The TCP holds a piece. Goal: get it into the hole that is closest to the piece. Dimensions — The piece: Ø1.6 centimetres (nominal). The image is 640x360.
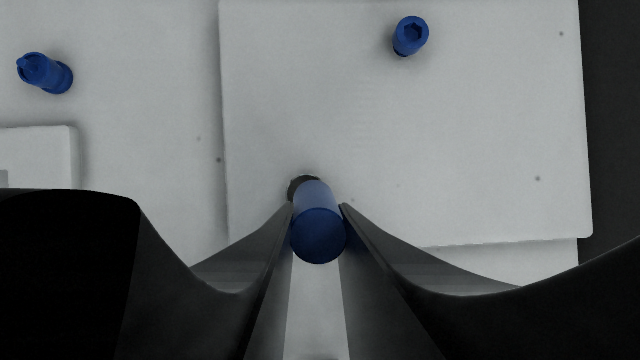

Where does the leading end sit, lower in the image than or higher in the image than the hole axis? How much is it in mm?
2 mm lower
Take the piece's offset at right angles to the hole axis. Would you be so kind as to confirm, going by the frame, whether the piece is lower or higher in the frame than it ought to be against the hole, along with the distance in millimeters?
Lower, 2 mm
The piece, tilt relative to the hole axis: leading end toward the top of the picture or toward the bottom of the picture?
up
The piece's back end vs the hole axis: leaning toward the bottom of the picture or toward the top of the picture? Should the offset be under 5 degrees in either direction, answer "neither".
down
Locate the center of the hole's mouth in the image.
[306, 194]
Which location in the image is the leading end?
[313, 199]
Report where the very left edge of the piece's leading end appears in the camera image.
[293, 199]
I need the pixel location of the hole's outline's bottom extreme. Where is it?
[306, 215]
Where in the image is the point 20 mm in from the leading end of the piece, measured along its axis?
[315, 211]
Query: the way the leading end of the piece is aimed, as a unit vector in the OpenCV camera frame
[-0.04, -0.15, 0.99]
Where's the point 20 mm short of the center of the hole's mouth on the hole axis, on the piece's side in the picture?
[306, 195]
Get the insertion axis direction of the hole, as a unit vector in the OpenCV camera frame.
[-0.04, 0.02, 1.00]
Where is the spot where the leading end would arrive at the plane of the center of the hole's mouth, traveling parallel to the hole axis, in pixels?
[313, 199]
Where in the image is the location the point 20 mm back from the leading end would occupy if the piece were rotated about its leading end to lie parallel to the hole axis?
[314, 201]
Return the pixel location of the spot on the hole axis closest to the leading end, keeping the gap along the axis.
[306, 194]
